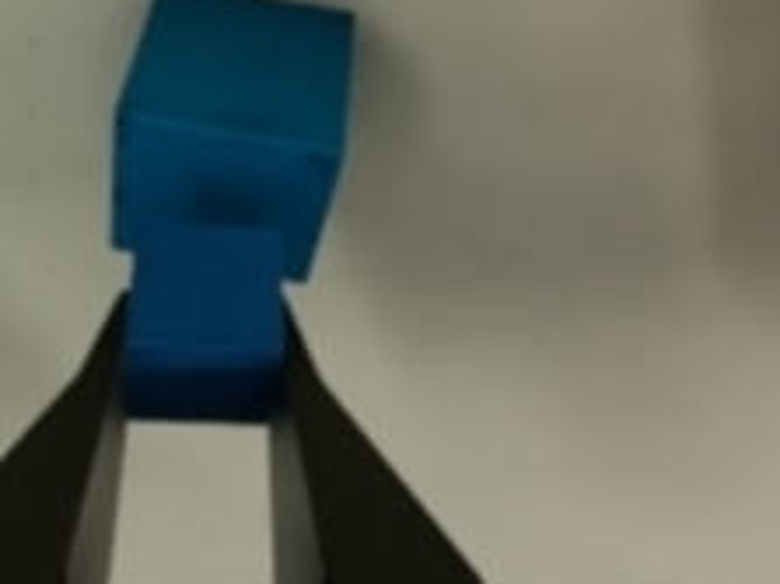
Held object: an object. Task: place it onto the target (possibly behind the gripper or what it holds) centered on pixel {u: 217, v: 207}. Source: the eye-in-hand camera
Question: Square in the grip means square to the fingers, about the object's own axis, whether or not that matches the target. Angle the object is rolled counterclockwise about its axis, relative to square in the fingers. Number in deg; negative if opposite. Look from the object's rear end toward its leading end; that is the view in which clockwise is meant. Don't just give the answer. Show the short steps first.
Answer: Across its leading end, its midline runs from x=135, y=262 to x=272, y=269
Square in the fingers, that would run from x=135, y=263 to x=272, y=268
So it's rolled about 2° clockwise
=> -2

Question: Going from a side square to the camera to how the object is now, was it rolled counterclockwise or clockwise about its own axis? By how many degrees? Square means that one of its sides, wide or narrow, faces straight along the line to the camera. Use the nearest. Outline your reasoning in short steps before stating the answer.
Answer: Across its leading end, its midline runs from x=135, y=262 to x=272, y=269
Square to the camera, that would run from x=135, y=264 to x=272, y=267
So it's rolled about 2° clockwise
=> clockwise, 2°

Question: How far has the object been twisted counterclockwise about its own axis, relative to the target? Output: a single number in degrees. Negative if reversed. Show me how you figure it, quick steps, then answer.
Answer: Across its leading end, its midline runs from x=135, y=262 to x=272, y=269
Matched to the target, that would run from x=135, y=261 to x=271, y=270
So it's rolled about 2° counterclockwise
=> 2

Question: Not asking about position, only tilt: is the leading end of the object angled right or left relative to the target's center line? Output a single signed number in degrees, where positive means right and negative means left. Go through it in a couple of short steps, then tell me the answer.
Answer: Leading end at x=204, y=265
20 mm back along its center line: x=201, y=349
If it were straight, that would be at x=187, y=348
The difference has a component of 14.0 px right
At about 5.04 px/mm, that's 14.0 / 5.04 = 2.8 mm
Its rear end leans asin(2.8 / 20) = 8° that way, so its leading end points left
=> -8
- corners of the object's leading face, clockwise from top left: x=136, y=219, x=280, y=227, x=264, y=307, x=135, y=301
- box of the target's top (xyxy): [108, 111, 346, 287]
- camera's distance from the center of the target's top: 21.1 cm
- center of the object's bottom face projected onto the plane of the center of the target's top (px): x=217, y=201
